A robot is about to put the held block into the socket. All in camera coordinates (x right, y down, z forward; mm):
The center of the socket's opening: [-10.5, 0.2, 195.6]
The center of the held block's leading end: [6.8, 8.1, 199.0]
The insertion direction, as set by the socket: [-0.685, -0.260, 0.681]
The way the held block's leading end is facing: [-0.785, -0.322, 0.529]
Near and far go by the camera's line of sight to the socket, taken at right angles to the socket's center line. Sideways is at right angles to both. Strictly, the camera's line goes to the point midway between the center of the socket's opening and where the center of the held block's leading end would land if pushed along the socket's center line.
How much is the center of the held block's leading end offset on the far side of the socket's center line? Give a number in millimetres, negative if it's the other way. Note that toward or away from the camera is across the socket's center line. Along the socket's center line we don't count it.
15

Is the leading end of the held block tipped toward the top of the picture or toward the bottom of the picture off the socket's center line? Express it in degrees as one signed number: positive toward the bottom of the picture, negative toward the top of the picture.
-1

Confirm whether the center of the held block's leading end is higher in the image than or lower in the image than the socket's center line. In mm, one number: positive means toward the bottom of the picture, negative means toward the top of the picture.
1

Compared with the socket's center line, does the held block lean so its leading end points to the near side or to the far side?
near side
